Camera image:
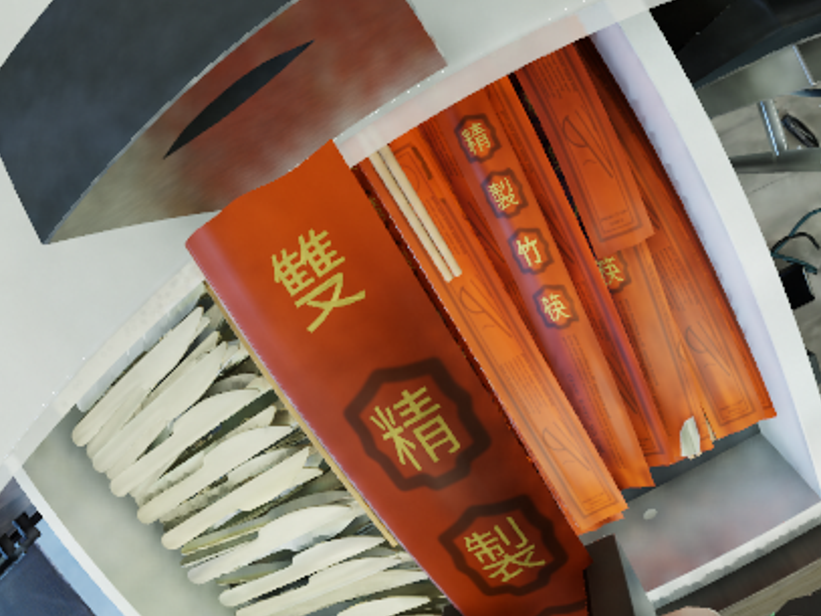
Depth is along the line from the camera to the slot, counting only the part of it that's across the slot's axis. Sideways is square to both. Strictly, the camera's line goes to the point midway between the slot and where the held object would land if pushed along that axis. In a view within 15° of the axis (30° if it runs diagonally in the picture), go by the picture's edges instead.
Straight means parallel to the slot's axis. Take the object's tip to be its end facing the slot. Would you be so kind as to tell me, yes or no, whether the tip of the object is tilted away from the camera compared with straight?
No
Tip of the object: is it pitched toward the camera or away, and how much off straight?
Toward, 4°
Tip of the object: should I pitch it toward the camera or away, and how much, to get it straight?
Away, 4°
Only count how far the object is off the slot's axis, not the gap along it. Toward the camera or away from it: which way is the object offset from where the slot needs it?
Toward
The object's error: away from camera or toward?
Toward the camera.
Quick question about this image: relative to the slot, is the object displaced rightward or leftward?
It's displaced leftward.
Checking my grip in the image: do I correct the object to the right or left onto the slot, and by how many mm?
Right, 4.6 mm
